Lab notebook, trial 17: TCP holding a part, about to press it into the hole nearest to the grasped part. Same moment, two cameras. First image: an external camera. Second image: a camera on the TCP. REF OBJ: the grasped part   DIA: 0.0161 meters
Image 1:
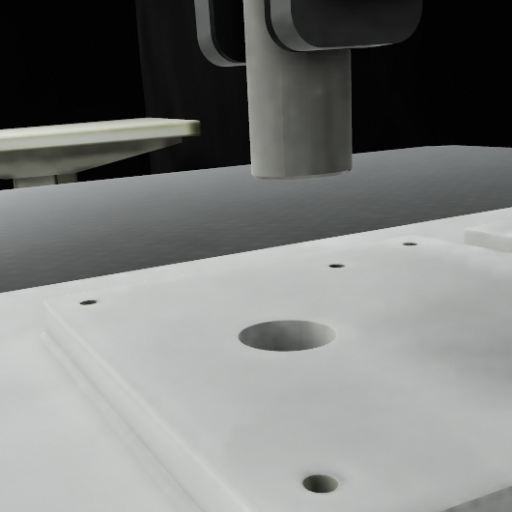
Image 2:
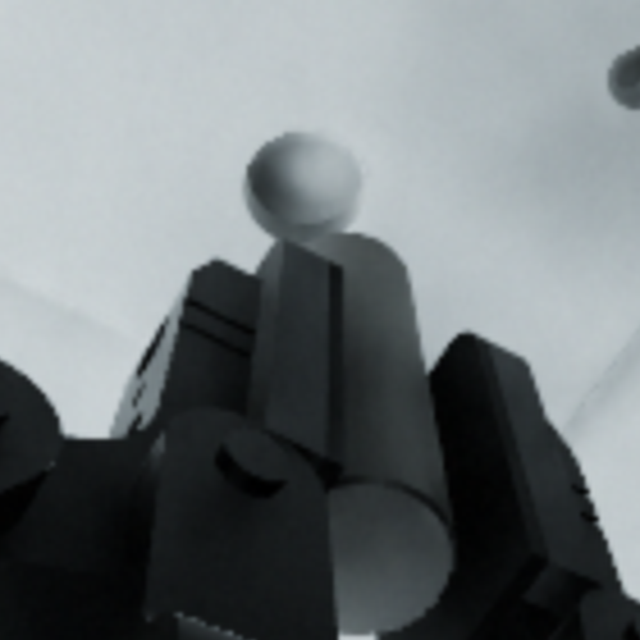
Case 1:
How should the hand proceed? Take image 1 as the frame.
Shift the part 3.4 mm left and 3.6 mm to the far side. Then slide it straight in.
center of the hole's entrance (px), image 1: (287, 334)
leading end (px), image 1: (301, 174)
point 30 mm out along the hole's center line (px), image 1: (280, 164)
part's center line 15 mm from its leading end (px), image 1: (298, 77)
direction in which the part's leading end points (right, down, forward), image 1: [0.08, 0.97, 0.25]
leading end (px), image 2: (344, 291)
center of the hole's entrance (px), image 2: (305, 189)
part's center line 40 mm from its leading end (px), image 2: (355, 493)
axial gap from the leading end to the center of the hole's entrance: 28.6 mm
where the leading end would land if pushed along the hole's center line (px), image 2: (338, 200)
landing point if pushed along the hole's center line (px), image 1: (306, 340)
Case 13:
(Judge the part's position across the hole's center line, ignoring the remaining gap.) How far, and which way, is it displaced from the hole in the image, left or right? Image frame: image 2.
4.6 mm right
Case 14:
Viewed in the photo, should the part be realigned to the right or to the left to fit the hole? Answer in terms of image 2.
Left
